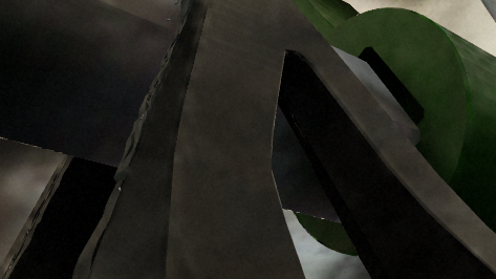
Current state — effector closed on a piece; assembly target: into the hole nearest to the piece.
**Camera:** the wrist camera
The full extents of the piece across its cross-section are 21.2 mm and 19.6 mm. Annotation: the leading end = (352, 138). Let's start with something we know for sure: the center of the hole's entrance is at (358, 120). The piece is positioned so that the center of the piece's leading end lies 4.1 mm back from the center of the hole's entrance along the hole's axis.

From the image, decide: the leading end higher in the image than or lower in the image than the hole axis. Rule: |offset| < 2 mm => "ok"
lower
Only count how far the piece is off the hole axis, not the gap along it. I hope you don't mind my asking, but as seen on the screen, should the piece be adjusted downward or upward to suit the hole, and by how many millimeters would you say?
Upward, 3.4 mm
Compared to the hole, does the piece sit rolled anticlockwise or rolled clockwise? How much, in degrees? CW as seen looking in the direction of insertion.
1 degree clockwise
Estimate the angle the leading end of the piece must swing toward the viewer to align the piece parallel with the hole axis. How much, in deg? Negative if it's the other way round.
1
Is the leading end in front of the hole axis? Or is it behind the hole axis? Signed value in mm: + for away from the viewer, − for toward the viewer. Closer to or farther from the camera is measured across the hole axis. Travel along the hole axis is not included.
-4.2
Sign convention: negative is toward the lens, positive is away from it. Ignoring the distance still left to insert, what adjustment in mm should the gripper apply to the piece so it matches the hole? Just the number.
4.2
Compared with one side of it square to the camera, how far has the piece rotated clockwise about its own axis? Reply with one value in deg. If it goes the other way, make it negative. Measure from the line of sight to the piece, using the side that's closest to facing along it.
31
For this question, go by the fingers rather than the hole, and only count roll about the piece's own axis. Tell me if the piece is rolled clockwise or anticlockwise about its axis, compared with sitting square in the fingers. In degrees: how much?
15 degrees anticlockwise
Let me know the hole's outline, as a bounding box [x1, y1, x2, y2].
[302, 43, 427, 205]
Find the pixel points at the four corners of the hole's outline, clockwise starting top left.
(368, 43), (427, 113), (346, 205), (302, 125)
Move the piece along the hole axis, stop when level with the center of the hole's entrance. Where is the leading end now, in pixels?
(368, 144)
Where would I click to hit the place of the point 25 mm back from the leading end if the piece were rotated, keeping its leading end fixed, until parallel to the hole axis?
(239, 95)
